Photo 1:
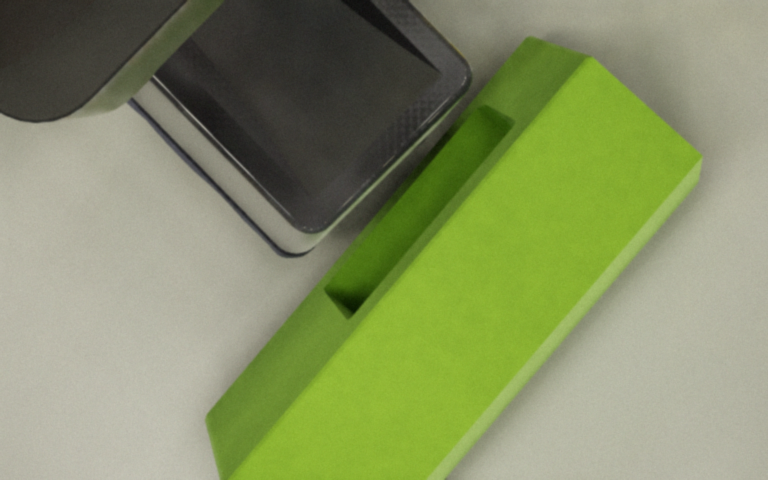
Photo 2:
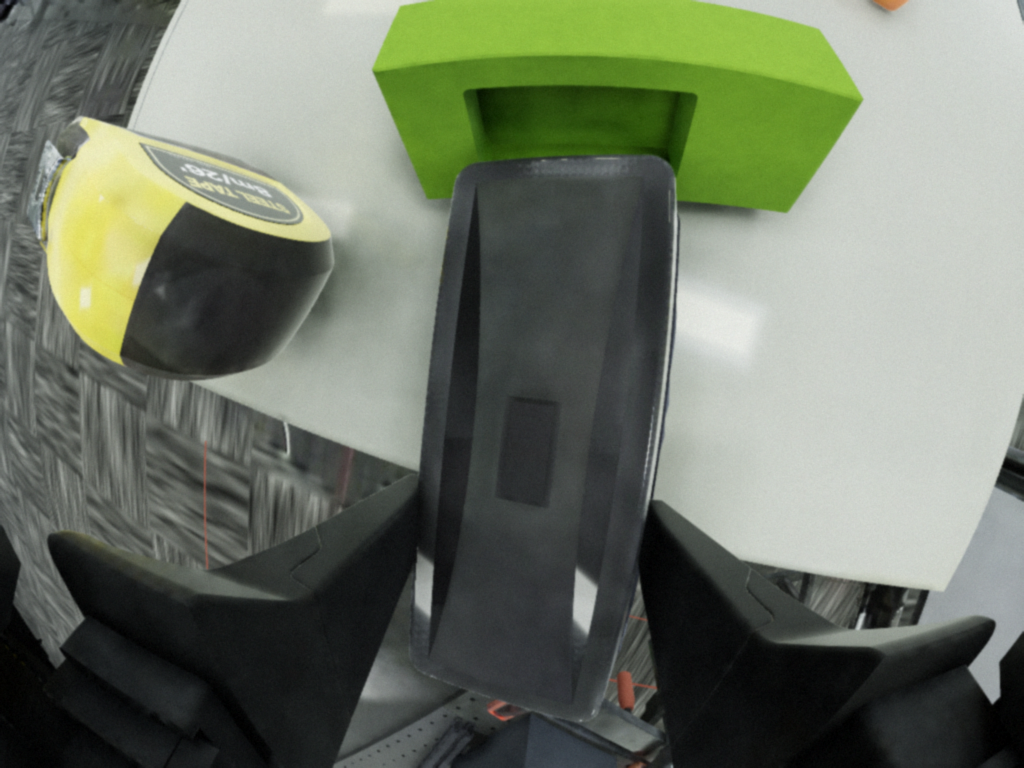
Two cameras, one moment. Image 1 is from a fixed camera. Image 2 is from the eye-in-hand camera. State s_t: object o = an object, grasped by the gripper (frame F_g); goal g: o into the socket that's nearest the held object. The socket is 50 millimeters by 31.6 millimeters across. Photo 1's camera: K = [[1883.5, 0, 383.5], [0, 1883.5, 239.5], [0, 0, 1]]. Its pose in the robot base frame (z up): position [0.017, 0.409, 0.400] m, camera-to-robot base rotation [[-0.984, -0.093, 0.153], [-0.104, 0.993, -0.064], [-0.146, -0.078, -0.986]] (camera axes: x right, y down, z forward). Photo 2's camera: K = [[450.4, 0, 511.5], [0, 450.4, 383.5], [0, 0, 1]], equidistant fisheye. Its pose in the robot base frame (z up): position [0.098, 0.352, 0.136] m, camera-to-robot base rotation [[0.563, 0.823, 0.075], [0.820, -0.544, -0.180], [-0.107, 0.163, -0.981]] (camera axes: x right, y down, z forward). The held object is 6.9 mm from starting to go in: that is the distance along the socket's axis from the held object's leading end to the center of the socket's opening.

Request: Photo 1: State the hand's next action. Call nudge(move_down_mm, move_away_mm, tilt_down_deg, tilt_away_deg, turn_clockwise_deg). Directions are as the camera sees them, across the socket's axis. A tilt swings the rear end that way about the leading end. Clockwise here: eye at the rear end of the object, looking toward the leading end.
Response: nudge(1.2, -9.0, 5, -14, 14)
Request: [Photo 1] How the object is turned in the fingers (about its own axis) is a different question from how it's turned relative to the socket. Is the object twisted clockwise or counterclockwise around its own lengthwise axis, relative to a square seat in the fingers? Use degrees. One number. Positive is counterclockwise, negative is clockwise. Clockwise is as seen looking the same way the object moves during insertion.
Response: 19
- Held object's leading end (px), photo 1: [386, 175]
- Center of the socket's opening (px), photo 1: [416, 208]
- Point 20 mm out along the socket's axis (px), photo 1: [339, 144]
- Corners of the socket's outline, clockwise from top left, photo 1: [481, 102], [517, 121], [345, 324], [323, 288]
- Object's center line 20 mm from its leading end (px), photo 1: [315, 104]
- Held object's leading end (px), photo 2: [576, 182]
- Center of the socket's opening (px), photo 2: [581, 137]
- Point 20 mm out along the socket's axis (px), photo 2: [584, 203]
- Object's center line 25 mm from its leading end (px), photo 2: [567, 282]
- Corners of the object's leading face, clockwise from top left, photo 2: [463, 159], [669, 151], [673, 210], [511, 208]
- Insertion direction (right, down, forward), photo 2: [0.05, -0.97, 0.24]
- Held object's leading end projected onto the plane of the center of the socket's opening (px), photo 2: [576, 162]
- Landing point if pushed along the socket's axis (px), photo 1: [411, 197]
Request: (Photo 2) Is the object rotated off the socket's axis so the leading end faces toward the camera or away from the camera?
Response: Toward
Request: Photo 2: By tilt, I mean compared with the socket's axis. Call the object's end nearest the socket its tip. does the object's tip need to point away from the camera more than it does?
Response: yes
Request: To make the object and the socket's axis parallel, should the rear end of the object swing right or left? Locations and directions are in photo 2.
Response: Right
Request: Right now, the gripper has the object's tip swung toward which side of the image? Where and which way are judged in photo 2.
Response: Right
